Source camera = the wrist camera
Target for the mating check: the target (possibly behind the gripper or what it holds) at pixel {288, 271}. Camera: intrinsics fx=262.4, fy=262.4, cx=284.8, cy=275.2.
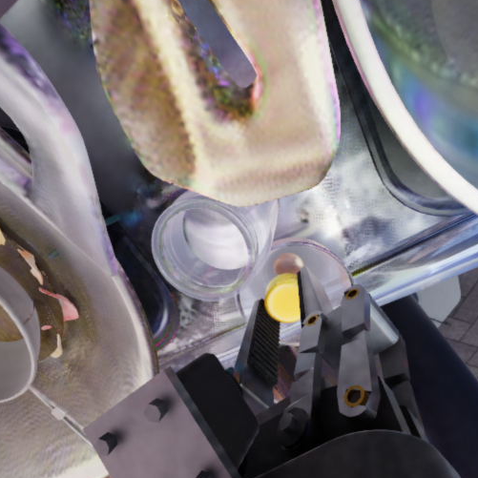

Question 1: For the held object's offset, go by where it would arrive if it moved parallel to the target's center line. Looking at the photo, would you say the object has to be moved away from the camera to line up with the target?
No
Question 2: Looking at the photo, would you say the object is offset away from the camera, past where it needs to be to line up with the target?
Yes
